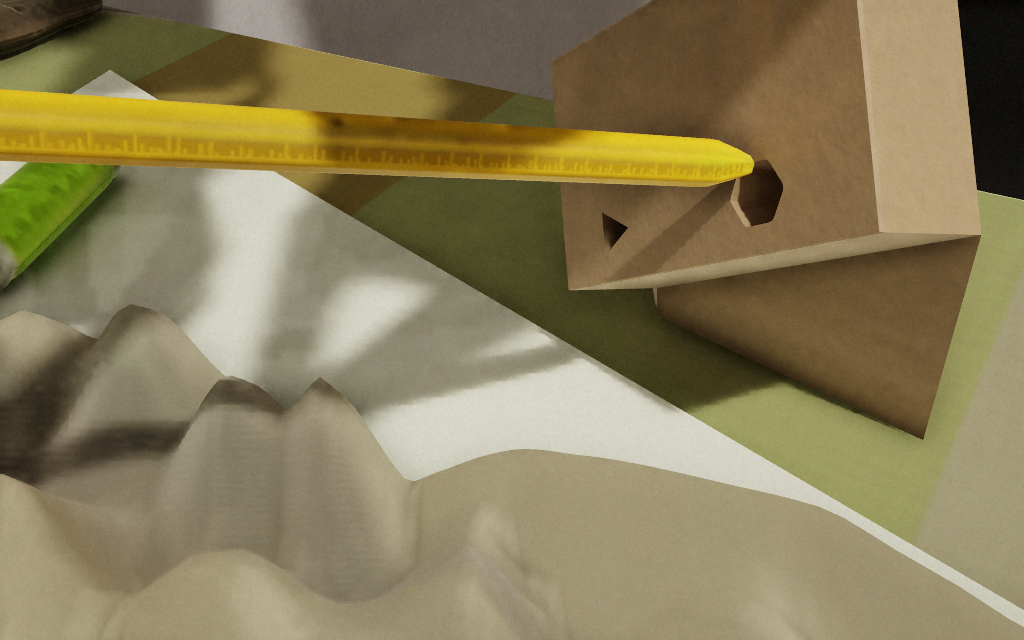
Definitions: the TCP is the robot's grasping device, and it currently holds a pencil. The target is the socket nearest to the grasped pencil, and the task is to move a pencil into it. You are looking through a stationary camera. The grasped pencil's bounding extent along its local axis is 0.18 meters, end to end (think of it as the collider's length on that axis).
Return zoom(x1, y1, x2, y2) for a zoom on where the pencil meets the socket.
zoom(610, 50, 830, 270)
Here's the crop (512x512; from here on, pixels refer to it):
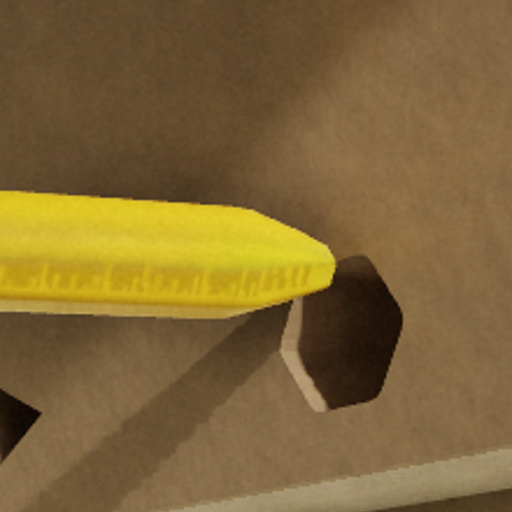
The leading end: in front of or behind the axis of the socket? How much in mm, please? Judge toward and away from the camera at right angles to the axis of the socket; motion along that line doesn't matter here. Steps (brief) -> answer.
Leading end at (323, 269), socket at (339, 334)
Gap along the axis ≈ 0.9 mm
Pushed straight in, it lands at (332, 269)
Its miss has a component of 15.6 px away from the viewer
Scale that way ≈ 10.94 px/mm
Offset = 15.6 / 10.94 = 1.4 mm
=> behind, 1.4 mm
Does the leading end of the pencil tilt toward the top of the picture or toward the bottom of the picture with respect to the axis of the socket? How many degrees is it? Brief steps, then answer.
Leading end at (323, 269)
20 mm back along its center line: (90, 256)
If it were straight, that would be at (111, 250)
The difference has a component of 6.7 px toward the bottom of the picture
At about 15.58 px/mm, that's 6.7 / 15.58 = 0.4 mm
Its back end leans asin(0.4 / 20) = 1° that way, so its leading end points toward the top of the picture
=> up, 1°
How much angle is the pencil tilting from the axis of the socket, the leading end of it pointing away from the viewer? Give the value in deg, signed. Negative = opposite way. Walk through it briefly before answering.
Leading end at (323, 269)
20 mm back along its center line: (90, 256)
If it were straight, that would be at (111, 250)
The difference has a component of 21.1 px away from the viewer
At about 10.27 px/mm, that's 21.1 / 10.27 = 2.1 mm
Its back end leans asin(2.1 / 20) = 6° that way, so its leading end points toward the viewer
=> -6
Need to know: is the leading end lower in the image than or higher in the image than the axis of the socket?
higher
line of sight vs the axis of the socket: 41°
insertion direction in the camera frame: [0.84, -0.04, 0.53]
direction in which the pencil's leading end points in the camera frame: [0.90, -0.04, 0.44]
